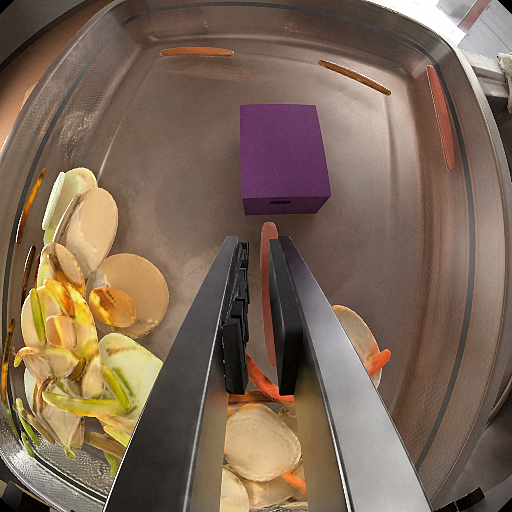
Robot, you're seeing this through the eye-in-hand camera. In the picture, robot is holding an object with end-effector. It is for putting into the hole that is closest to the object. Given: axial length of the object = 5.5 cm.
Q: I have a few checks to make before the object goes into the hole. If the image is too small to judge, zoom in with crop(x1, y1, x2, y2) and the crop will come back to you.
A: crop(210, 180, 310, 280)
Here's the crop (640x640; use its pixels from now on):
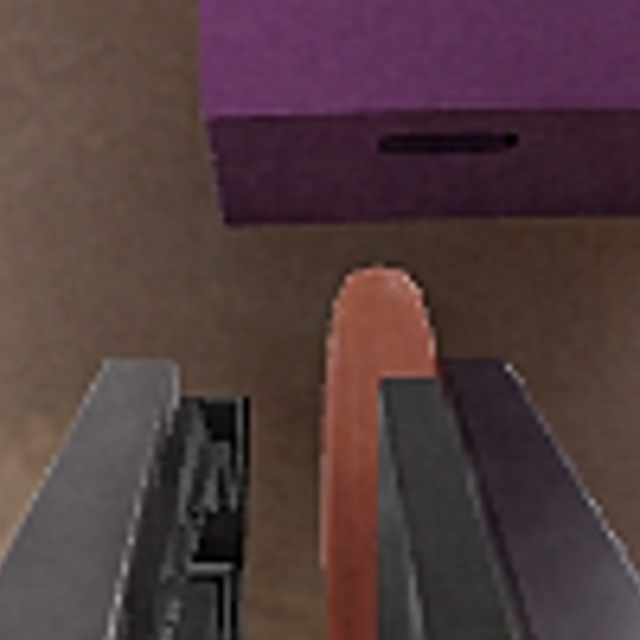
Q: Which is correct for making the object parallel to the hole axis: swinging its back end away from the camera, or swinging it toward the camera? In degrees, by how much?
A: toward, 1°
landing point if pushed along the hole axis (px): (369, 140)
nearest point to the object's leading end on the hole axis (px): (454, 269)
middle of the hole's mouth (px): (446, 143)
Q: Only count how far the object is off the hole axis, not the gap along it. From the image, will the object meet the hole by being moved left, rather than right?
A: No
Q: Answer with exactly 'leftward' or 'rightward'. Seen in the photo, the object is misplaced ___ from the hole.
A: leftward
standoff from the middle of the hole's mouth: 8 mm
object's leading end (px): (376, 267)
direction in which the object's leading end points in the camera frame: [-0.05, -0.99, 0.09]
